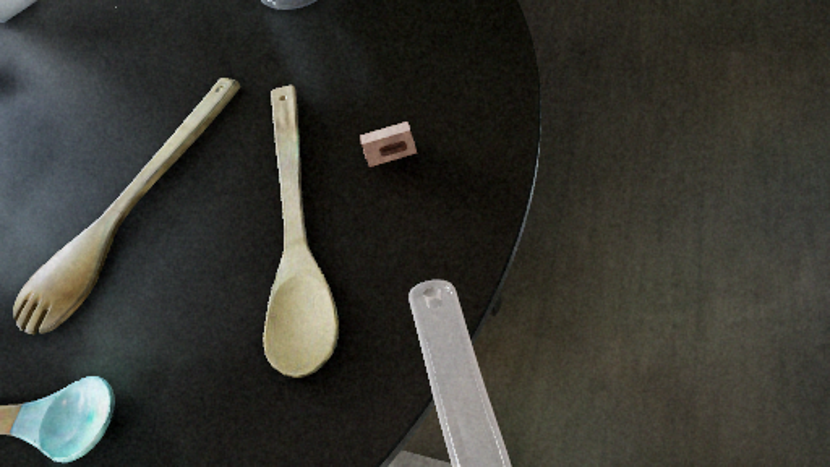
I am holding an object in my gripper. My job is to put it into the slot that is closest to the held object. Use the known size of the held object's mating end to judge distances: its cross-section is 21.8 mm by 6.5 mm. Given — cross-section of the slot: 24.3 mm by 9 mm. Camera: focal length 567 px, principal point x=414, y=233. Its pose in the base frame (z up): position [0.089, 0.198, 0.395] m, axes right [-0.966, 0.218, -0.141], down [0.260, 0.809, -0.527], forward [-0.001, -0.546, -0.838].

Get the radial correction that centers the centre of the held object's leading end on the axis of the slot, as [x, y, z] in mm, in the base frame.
[-0.7, 0.1, -0.2]

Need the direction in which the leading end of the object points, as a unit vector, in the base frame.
[0.01, -0.86, -0.51]

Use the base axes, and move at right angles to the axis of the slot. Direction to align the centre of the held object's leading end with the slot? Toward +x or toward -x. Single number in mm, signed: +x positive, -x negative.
-0.7

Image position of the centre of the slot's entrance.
x=393, y=148

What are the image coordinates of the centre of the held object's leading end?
x=429, y=284

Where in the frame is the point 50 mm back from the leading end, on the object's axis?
x=447, y=348

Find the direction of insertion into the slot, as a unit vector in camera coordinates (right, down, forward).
[-0.11, -0.41, 0.91]

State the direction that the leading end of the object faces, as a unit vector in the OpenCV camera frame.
[-0.12, -0.43, 0.90]

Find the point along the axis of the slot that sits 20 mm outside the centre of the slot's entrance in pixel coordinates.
x=395, y=155

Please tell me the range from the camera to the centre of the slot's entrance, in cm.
48.7 cm

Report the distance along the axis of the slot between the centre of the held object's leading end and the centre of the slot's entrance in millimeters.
Can't tell exactly from this far: probably 203 to 253 mm. A closer look would settle it.
